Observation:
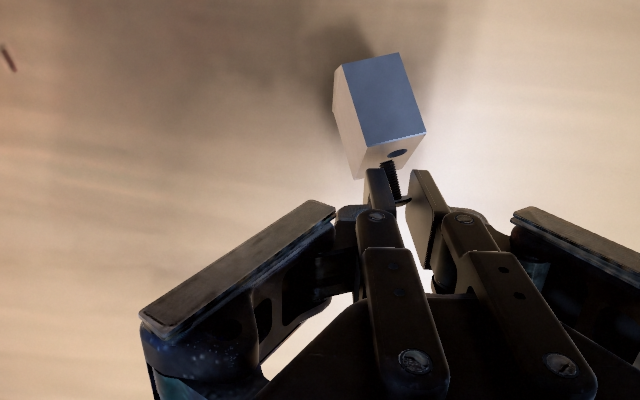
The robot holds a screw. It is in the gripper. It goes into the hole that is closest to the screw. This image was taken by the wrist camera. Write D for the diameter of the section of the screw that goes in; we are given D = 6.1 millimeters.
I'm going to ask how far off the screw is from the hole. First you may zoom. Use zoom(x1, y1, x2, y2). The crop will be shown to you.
zoom(330, 120, 440, 230)
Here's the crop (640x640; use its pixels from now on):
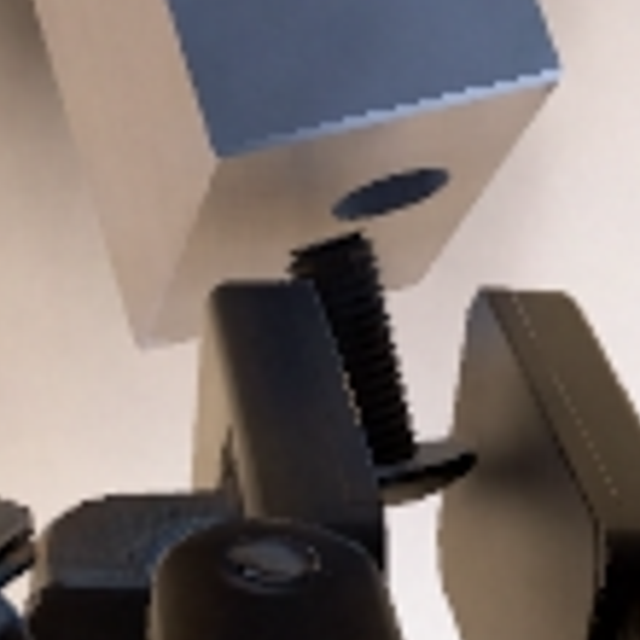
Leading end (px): (326, 238)
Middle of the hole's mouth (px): (390, 194)
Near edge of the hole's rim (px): (386, 177)
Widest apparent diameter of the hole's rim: 126 px
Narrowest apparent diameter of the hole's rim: 35 px
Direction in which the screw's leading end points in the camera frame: [-0.23, -0.97, -0.10]
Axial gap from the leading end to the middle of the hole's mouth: 3.1 mm
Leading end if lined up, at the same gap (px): (404, 236)
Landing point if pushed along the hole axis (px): (312, 196)
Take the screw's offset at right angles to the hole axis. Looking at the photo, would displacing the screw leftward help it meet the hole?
No
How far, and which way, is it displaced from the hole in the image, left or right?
5.0 mm left
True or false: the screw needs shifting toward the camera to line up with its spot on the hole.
False
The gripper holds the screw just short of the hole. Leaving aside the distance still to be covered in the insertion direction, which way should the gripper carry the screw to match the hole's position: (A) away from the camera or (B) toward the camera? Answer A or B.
A
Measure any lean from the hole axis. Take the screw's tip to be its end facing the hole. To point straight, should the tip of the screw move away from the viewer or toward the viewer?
away
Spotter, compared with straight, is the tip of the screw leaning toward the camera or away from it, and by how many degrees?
Toward the camera, 18.4°
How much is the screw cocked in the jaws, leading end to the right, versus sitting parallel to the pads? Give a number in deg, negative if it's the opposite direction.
-15.0
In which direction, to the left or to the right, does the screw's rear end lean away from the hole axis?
Left
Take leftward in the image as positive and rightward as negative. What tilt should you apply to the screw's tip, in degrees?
5.3°
